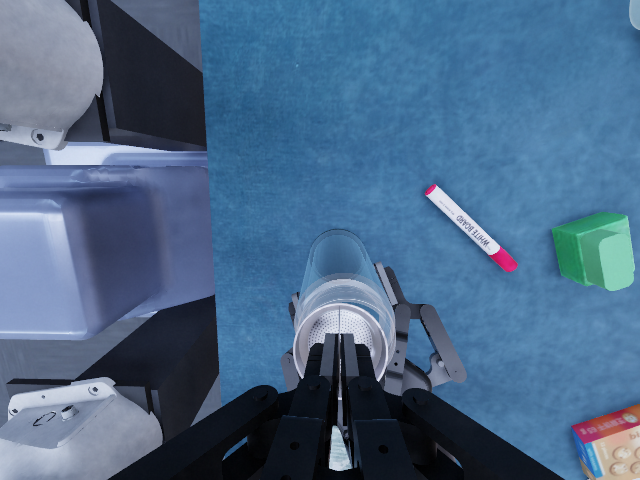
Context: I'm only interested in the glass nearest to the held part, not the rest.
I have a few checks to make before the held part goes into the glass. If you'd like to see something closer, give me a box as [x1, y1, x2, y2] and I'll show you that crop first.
[220, 220, 400, 400]
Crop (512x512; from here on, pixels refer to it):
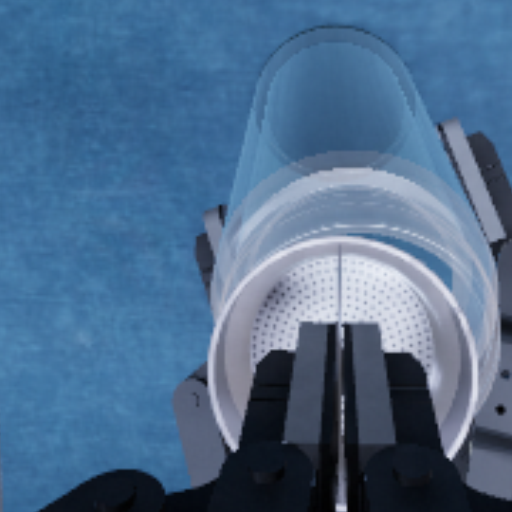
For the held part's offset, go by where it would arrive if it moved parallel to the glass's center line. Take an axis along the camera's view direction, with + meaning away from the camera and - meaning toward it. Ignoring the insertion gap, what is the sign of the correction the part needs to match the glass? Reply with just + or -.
+
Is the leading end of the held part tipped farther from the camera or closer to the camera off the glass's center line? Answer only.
Farther
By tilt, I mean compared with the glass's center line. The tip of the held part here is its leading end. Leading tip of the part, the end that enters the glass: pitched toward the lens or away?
Away
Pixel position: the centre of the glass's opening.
(359, 350)
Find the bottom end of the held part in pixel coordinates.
(341, 348)
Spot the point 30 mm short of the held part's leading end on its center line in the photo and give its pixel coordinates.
(343, 403)
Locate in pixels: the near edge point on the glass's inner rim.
(349, 233)
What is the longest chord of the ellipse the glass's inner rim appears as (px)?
255 px
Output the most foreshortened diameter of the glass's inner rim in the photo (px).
223 px
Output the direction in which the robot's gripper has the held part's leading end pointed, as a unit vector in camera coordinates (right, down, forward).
[0.06, 0.05, 1.00]
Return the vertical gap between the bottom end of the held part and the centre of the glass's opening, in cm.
0.92 cm
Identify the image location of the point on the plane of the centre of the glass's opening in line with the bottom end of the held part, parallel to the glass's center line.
(339, 324)
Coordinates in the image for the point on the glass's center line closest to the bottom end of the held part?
(361, 376)
